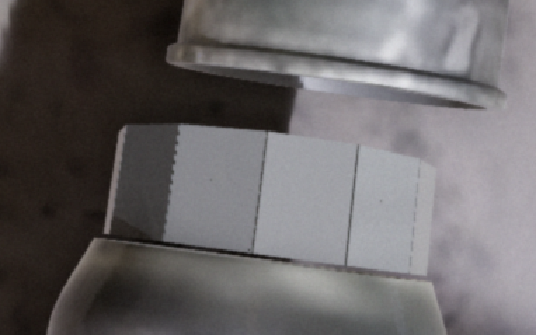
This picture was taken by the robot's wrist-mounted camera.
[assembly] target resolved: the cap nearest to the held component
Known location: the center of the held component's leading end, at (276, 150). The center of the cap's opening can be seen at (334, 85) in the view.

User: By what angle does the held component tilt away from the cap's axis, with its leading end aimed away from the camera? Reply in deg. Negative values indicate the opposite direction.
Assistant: 6
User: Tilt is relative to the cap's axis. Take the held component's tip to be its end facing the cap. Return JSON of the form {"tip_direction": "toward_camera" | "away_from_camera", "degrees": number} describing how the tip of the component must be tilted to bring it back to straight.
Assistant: {"tip_direction": "toward_camera", "degrees": 6}
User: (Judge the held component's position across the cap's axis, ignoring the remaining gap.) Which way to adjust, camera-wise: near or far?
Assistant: Far.
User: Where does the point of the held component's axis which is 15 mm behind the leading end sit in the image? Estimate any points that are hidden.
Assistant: (260, 282)
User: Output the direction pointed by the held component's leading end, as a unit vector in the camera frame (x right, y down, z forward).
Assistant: [0.12, -0.97, 0.22]
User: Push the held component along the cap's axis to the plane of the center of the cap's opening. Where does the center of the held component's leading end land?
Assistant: (287, 73)
